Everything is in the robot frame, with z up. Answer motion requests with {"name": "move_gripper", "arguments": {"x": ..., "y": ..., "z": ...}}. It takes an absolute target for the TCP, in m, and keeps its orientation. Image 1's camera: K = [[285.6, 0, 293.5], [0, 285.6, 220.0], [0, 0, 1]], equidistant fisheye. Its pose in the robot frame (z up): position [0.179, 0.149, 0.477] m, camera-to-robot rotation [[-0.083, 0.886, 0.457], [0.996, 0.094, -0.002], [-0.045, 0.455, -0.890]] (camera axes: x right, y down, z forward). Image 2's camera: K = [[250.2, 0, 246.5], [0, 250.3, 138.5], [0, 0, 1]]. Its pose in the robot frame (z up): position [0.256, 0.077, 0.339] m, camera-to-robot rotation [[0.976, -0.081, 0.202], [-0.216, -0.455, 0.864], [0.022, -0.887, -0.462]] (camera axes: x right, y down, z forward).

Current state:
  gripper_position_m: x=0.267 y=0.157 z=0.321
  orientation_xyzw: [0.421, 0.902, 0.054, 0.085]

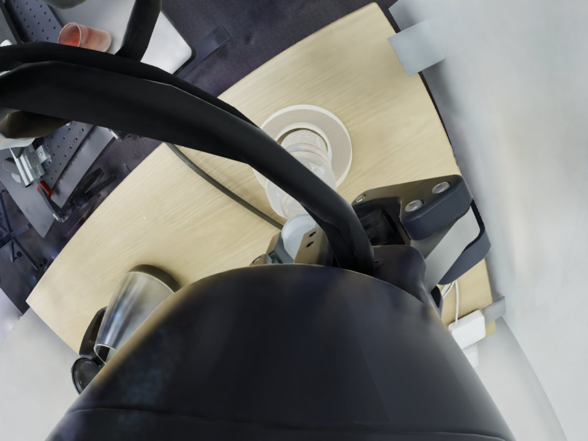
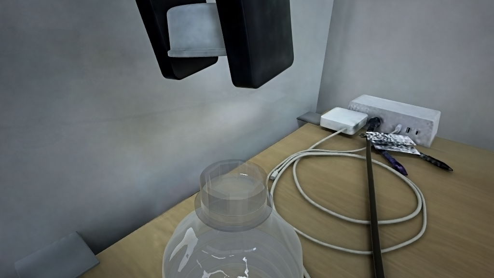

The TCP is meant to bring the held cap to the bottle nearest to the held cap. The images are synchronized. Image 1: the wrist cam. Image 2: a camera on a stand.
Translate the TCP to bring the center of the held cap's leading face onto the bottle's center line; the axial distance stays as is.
{"name": "move_gripper", "arguments": {"x": 0.271, "y": 0.153, "z": 0.321}}
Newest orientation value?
[0.421, 0.902, 0.054, 0.085]
